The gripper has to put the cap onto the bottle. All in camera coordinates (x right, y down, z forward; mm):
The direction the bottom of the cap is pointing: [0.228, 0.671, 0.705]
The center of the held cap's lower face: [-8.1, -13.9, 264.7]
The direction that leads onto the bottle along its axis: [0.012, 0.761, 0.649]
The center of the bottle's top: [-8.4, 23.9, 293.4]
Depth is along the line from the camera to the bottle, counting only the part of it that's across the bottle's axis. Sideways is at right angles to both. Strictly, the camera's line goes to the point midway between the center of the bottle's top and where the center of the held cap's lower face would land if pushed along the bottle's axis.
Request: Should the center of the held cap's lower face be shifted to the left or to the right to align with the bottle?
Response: Left

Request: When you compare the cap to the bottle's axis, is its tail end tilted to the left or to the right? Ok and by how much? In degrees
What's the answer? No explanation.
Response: Left, 13°

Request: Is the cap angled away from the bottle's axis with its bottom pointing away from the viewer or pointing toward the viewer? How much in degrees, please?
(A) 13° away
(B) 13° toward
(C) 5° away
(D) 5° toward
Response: C

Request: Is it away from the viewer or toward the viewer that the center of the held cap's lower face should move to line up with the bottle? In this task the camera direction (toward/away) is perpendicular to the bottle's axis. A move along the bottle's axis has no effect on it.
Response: Toward
